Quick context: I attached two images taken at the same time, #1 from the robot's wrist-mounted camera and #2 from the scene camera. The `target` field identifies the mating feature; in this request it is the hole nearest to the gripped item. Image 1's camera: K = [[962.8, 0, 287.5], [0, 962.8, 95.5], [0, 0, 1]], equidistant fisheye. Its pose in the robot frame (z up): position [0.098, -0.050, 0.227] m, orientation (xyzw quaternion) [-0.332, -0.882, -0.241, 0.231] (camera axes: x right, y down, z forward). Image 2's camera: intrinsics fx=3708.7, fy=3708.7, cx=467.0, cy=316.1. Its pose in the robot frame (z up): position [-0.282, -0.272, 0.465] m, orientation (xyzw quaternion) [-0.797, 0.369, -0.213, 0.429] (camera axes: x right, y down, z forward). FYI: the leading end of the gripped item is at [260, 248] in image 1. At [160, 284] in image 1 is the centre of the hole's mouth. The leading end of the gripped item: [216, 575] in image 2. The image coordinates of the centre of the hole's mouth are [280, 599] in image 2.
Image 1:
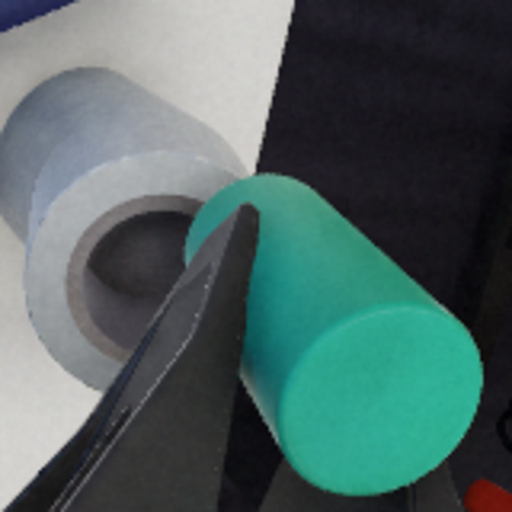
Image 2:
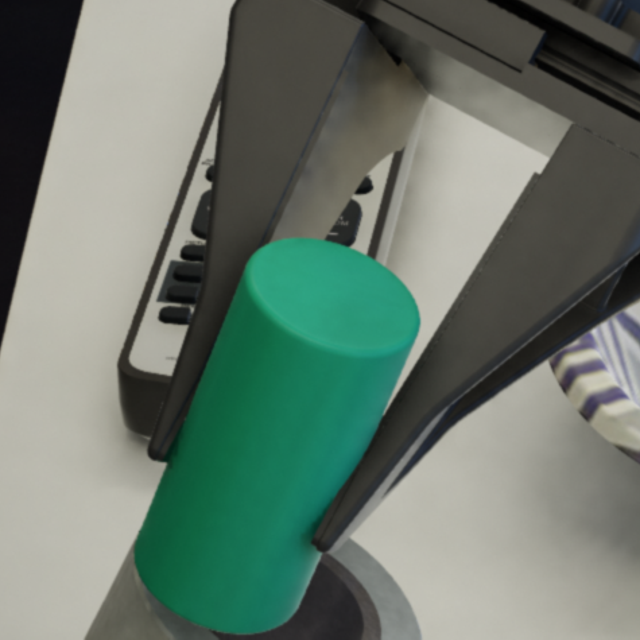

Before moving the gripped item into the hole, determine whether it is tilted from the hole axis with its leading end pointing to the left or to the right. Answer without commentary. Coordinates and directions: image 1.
Left

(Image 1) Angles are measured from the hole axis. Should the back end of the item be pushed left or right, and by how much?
Left, 4°

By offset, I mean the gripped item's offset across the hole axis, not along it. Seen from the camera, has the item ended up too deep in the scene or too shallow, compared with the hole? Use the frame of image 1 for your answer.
Too shallow

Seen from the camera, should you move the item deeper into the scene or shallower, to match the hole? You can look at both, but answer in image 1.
Deeper

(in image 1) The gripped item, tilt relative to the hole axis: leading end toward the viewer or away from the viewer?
Toward

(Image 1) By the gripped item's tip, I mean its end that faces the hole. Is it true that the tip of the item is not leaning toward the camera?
No

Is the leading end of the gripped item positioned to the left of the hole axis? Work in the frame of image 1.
No
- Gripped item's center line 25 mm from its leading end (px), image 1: [302, 299]
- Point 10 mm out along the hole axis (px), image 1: [166, 304]
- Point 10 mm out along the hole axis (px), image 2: [303, 558]
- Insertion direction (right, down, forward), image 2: [-0.41, 0.75, 0.52]
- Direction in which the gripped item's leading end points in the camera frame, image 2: [-0.34, 0.76, 0.55]
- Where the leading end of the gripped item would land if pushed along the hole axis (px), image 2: [192, 622]
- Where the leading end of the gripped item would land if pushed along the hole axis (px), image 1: [249, 229]

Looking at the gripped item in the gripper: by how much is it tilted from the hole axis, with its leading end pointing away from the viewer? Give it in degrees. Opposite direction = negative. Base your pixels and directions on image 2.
+2

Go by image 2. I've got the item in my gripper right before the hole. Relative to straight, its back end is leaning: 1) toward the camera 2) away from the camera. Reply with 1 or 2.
1
